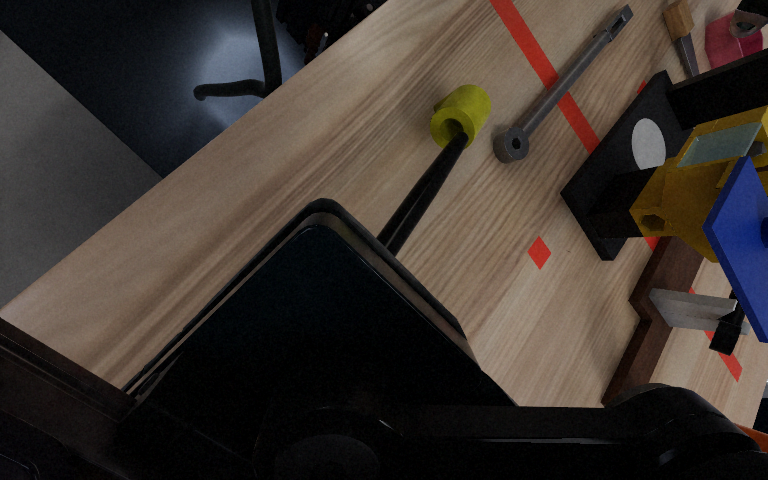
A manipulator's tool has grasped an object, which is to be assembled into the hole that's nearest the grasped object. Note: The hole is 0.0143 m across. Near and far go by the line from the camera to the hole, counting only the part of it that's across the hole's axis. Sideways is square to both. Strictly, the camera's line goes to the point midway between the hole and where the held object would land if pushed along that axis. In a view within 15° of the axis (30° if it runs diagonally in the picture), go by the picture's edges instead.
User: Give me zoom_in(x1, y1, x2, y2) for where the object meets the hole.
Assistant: zoom_in(410, 80, 510, 180)
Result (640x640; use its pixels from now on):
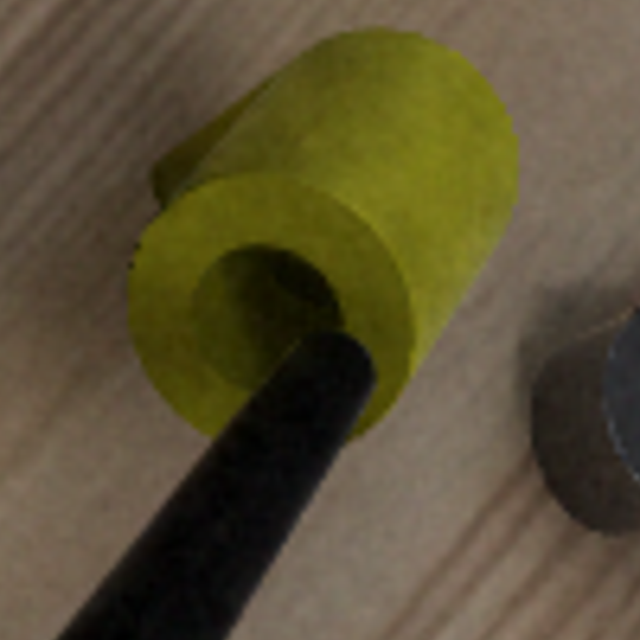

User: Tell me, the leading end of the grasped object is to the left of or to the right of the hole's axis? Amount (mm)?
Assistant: right, 7.1 mm

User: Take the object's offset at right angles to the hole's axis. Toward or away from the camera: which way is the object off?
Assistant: Toward the camera

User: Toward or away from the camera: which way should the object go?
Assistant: Away from the camera

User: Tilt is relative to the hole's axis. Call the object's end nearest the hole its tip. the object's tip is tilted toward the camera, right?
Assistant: yes

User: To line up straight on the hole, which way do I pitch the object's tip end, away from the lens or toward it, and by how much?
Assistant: Away from the lens, 5°
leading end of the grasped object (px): (339, 360)
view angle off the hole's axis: 33°
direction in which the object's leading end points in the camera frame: [0.50, -0.71, 0.50]
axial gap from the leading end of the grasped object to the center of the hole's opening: 5.0 mm
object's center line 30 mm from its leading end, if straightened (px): (210, 548)
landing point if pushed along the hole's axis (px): (358, 332)
